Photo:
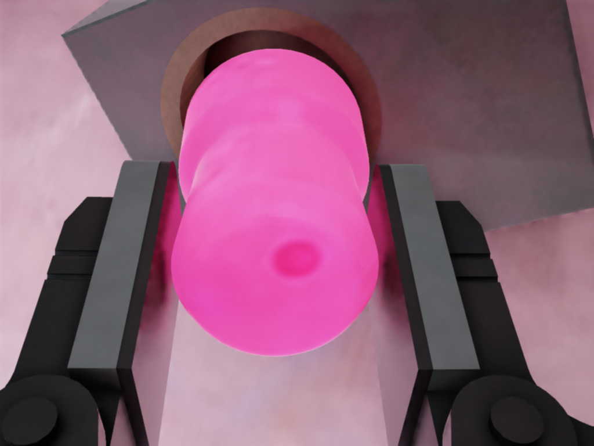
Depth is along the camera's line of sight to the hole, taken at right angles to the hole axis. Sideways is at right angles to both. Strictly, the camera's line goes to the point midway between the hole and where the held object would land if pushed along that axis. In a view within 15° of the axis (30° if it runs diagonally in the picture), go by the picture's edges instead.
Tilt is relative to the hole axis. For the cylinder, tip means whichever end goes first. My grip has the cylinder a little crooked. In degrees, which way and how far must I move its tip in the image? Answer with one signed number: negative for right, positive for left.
-10°
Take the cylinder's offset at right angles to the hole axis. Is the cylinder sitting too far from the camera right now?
No
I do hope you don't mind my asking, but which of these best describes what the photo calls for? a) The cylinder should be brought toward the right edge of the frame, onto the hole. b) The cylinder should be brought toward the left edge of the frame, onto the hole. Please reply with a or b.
b
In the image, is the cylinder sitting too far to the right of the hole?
Yes
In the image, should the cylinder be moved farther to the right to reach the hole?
No
